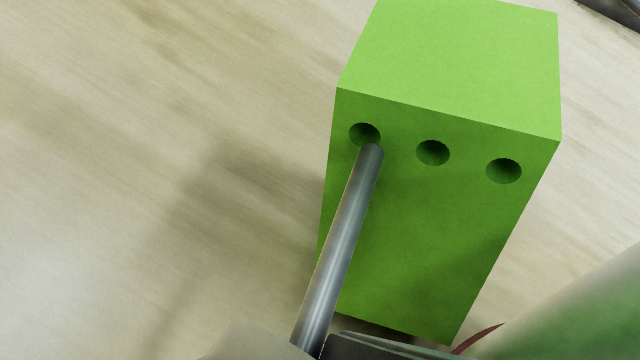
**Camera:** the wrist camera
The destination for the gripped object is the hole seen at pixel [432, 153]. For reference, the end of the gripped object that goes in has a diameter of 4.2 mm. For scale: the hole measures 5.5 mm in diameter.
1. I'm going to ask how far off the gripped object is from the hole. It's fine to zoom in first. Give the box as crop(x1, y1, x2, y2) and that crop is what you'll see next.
crop(250, 80, 520, 350)
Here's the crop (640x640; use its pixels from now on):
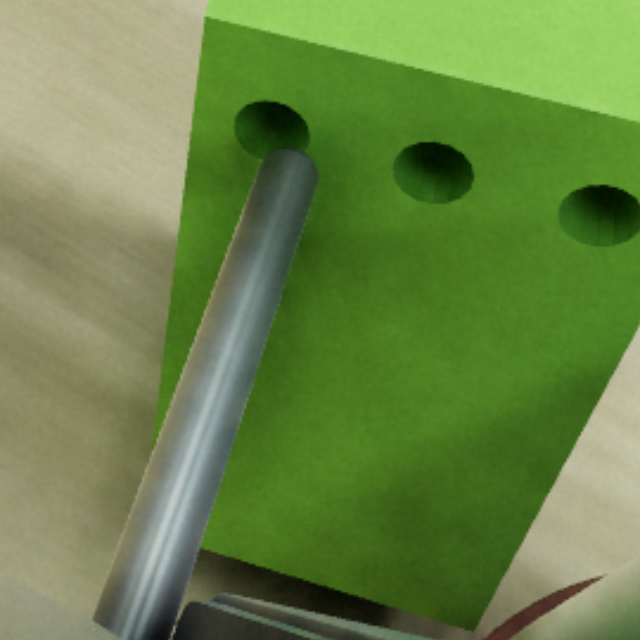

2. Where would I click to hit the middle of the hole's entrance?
[432, 173]

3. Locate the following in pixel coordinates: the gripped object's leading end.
[292, 163]

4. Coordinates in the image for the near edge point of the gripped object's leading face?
[297, 141]

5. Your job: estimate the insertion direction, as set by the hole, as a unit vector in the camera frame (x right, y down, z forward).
[0.29, -0.67, 0.68]

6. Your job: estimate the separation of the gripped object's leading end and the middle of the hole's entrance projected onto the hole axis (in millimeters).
1.1 mm

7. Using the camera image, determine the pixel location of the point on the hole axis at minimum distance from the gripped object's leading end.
[430, 183]

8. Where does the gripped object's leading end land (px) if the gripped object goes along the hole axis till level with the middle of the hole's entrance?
[296, 153]

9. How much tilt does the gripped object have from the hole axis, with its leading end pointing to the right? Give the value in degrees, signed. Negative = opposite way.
0.3

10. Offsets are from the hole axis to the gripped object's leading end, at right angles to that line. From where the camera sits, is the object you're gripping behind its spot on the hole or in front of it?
Behind

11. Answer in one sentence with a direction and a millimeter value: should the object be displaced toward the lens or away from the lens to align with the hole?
It should be displaced 1.5 mm toward the lens.

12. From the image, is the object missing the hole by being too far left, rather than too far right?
Yes

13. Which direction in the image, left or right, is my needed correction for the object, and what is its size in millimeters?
Right, 9.5 mm

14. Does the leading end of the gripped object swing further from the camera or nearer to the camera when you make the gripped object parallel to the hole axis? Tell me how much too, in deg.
further, 3.5 degrees

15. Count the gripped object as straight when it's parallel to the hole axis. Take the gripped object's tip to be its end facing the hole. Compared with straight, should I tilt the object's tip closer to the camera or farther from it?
Farther from the camera.

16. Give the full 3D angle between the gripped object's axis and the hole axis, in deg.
3.5 degrees
